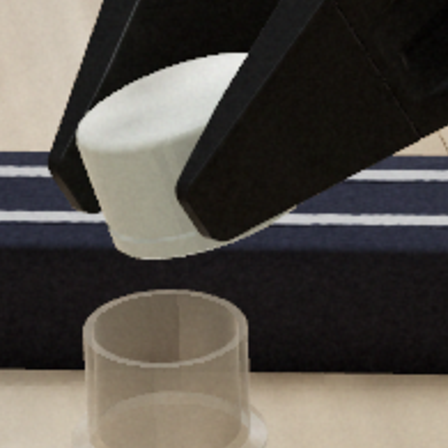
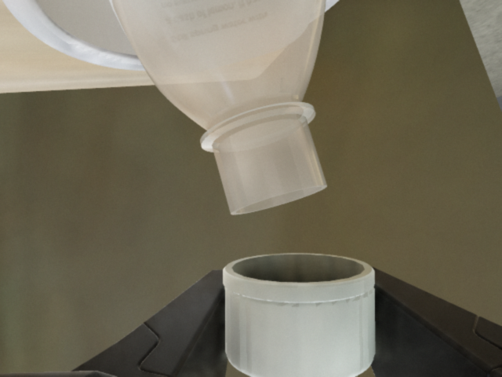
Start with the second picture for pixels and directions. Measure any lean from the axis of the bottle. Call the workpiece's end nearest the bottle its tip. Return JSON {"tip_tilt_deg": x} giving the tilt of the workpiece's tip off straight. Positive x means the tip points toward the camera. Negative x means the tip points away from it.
{"tip_tilt_deg": 10}
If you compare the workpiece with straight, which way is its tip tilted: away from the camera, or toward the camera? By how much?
Toward the camera, 10 degrees
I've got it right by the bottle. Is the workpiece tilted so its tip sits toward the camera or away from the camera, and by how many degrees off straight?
Tip toward the camera, 10°
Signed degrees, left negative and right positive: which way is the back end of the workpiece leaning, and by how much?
-15°
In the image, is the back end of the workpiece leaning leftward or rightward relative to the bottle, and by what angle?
Leftward, 15°
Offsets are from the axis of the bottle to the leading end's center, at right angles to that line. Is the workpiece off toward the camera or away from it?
toward
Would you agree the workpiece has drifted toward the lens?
Yes
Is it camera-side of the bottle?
Yes.
